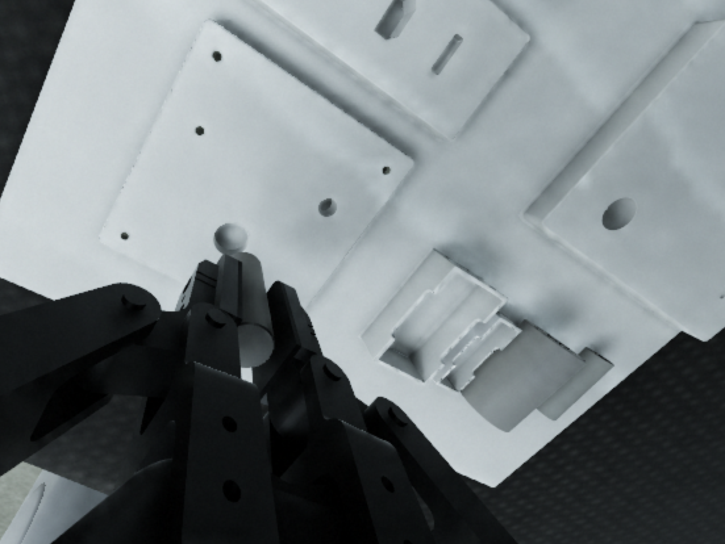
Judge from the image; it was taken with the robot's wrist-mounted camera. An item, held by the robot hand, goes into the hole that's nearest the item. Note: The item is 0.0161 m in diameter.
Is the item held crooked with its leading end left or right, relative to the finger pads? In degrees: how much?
0°

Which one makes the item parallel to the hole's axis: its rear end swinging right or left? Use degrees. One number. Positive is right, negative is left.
0

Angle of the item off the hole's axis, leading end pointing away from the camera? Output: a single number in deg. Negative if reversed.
0

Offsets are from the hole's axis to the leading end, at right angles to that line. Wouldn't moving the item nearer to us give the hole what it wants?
Yes
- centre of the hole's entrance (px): (231, 239)
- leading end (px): (242, 269)
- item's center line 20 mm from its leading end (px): (243, 293)
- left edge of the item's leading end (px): (223, 269)
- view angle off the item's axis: 27°
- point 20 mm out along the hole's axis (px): (231, 256)
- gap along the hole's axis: 29 mm
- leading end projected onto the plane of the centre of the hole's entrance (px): (240, 242)
